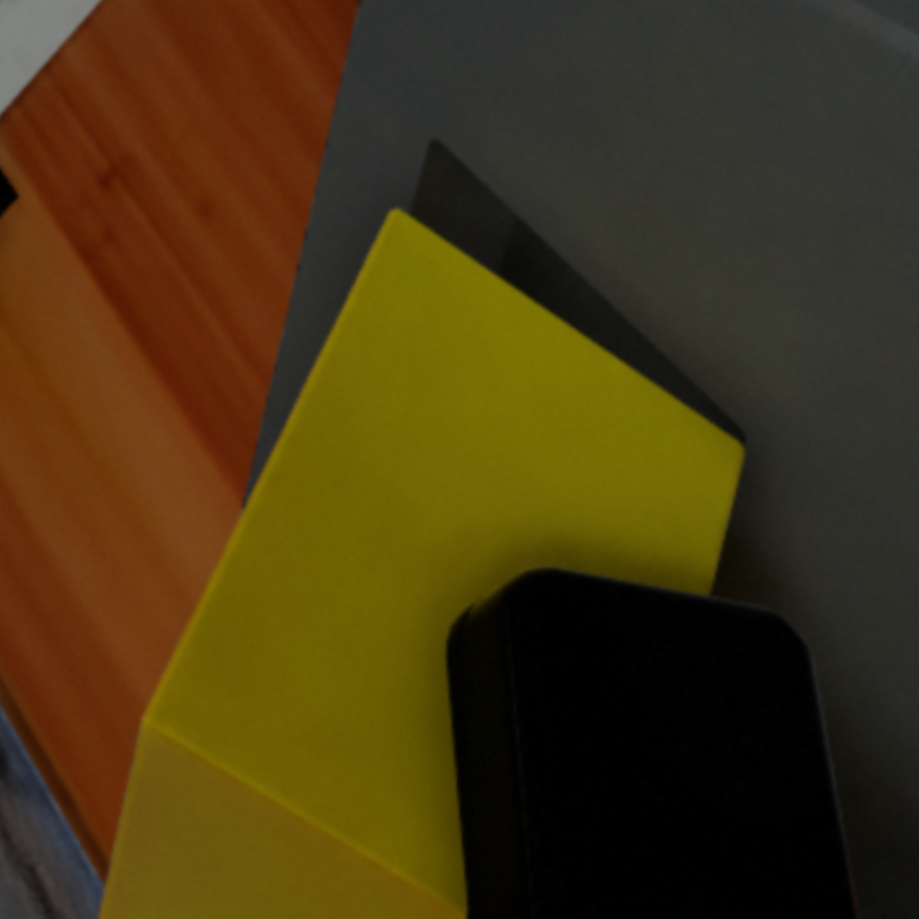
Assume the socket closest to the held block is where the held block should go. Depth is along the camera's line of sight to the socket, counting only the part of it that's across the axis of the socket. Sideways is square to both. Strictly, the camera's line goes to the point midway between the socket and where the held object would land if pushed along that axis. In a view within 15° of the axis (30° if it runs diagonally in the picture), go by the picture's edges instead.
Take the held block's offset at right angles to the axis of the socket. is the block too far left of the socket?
no

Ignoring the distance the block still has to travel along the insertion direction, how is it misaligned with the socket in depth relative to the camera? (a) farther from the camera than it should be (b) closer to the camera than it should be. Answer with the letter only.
b

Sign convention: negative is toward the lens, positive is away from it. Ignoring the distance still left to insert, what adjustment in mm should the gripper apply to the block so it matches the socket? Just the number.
2.4

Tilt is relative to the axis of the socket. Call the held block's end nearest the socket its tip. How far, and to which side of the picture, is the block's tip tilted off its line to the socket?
13.9° to the left

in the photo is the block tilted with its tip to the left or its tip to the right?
left
